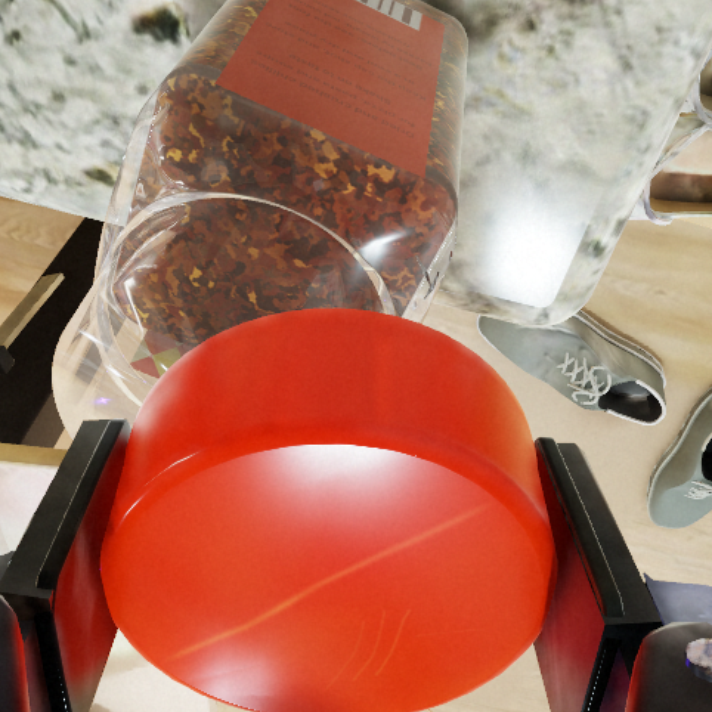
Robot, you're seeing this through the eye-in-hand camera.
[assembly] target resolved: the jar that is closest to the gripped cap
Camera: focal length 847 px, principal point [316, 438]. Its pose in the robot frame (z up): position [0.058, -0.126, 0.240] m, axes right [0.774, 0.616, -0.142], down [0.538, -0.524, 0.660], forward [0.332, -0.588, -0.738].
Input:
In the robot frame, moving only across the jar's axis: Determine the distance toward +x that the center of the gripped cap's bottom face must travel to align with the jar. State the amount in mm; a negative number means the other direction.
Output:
-15

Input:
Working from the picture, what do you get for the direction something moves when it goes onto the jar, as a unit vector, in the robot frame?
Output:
[0.00, 0.00, -1.00]

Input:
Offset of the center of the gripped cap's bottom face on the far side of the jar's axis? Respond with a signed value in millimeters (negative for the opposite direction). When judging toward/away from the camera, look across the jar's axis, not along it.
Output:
-5

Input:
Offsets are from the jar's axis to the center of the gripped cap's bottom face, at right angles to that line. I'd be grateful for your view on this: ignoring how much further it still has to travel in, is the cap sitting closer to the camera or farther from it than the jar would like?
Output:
closer

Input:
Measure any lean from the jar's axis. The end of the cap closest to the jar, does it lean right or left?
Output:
It leans left.

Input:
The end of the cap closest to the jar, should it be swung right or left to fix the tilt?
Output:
It should be swung right.

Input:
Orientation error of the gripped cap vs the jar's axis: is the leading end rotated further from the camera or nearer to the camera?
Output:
Further

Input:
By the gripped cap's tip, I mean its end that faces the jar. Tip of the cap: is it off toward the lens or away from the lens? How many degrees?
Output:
Away from the lens, 2.5°

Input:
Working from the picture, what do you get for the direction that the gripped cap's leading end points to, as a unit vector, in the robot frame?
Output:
[-0.09, -0.09, -0.99]

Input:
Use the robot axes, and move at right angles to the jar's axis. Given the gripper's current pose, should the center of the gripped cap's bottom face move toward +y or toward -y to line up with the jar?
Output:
-y

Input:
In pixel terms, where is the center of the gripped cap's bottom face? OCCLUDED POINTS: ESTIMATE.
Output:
[330, 478]

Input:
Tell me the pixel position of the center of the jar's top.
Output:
[212, 418]

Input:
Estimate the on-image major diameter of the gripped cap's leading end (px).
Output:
403 px

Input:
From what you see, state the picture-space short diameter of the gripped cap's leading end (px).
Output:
298 px

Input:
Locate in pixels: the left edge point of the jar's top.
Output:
[50, 374]

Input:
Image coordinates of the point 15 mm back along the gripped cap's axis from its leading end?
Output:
[329, 560]

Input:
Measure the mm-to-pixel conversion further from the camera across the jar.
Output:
4.8

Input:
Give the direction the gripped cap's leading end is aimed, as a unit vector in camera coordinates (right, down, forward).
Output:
[0.02, -0.66, 0.76]

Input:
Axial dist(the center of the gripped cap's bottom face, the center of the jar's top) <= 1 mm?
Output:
No

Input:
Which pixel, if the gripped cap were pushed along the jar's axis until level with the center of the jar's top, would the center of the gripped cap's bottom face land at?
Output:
[340, 427]

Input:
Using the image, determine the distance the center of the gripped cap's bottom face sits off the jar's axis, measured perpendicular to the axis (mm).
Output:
20 mm
